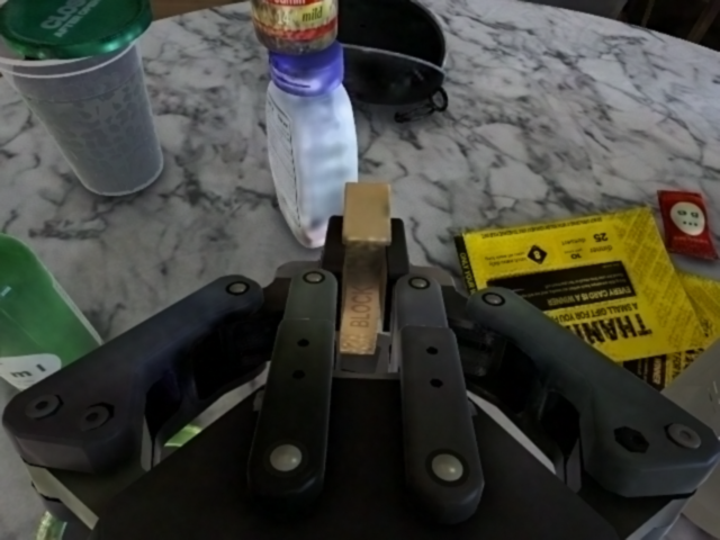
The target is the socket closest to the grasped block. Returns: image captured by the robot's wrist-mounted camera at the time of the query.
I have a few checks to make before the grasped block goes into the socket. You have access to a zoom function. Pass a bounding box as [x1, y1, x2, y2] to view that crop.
[230, 180, 540, 490]
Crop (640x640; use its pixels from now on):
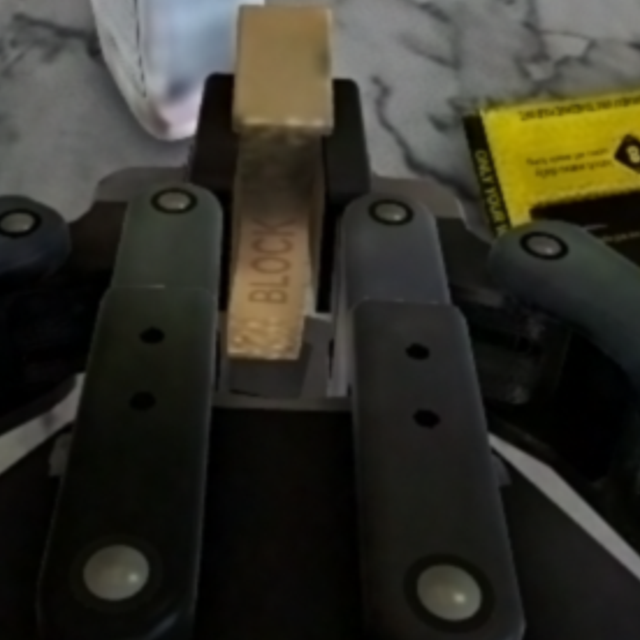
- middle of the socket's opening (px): (257, 389)
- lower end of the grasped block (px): (264, 307)
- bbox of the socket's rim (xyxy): [197, 324, 313, 461]
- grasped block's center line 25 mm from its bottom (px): (269, 242)
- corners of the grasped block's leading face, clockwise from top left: (231, 256), (298, 258), (298, 361), (226, 358)
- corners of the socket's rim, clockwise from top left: (232, 324), (313, 344), (284, 461), (197, 438)
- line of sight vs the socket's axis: 25°
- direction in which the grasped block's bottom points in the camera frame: [-0.04, 0.59, 0.81]
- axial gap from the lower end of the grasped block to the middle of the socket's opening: 34.0 mm
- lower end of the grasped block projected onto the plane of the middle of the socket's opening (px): (257, 377)
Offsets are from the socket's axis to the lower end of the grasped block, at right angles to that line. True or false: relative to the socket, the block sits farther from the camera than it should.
True
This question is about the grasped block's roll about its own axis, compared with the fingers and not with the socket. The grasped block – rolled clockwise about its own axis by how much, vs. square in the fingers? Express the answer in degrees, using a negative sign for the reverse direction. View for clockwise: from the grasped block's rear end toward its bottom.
-1
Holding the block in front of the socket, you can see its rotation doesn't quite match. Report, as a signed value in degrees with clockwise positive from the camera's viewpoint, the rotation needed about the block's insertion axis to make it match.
+13 degrees
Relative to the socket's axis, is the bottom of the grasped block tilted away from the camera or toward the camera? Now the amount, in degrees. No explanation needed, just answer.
0°
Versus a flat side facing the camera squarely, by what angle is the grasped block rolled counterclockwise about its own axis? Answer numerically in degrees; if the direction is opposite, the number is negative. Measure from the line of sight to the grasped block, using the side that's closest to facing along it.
+3
